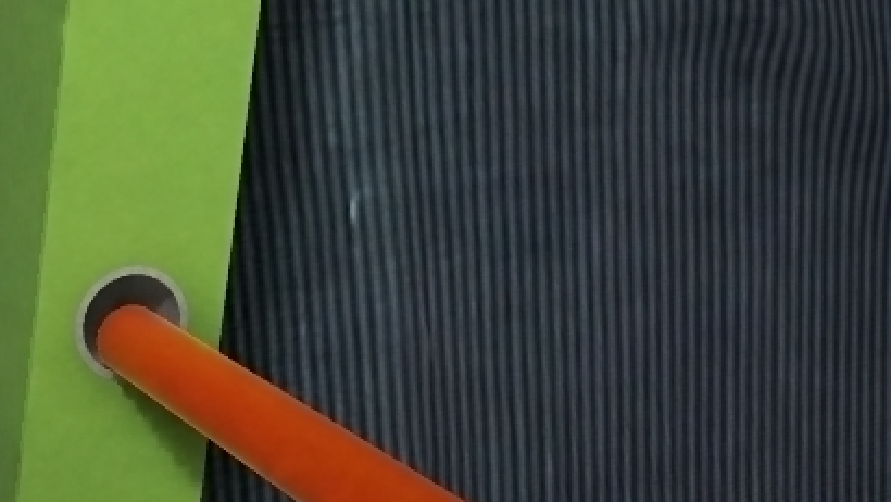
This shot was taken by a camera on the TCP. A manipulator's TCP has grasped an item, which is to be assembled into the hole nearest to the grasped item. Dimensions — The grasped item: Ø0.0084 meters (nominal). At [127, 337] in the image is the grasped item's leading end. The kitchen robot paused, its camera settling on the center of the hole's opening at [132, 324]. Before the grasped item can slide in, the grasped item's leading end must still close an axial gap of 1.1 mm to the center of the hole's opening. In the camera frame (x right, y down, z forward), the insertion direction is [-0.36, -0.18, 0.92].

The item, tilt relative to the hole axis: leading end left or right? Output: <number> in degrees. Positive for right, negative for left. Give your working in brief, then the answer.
Leading end at [127, 337]
50 mm back along its center line: [339, 477]
If it were straight, that would be at [303, 490]
The difference has a component of 37.3 px right
At about 9.62 px/mm, that's 37.3 / 9.62 = 3.9 mm
Its back end leans asin(3.9 / 50) = 4° that way, so its leading end points left
So: -4
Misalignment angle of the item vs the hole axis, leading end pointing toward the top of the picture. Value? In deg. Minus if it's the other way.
-1
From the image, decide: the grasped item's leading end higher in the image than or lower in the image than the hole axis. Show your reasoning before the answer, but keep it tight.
Leading end at [127, 337], hole at [132, 324]
Gap along the axis ≈ 1.1 mm
Pushed straight in, it lands at [124, 335]
Its miss has a component of 10.1 px toward the bottom of the picture
Scale that way ≈ 7.87 px/mm
Offset = 10.1 / 7.87 = 1.3 mm
So: lower
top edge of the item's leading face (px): [127, 304]
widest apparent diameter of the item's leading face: 70 px
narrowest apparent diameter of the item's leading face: 60 px
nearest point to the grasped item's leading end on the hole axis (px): [135, 326]
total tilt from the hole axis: 5°
